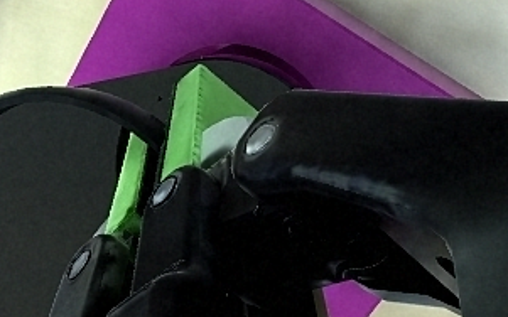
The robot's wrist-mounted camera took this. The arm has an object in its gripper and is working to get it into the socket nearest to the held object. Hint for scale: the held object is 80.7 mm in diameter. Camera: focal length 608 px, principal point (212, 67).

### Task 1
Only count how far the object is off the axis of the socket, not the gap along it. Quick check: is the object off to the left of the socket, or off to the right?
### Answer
It's off to the right.
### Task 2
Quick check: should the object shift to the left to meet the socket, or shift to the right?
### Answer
It should shift to the left.
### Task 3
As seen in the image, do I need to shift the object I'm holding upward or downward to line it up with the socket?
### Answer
upward
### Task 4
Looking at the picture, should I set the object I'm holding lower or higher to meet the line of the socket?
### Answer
higher
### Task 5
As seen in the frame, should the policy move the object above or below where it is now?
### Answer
Above
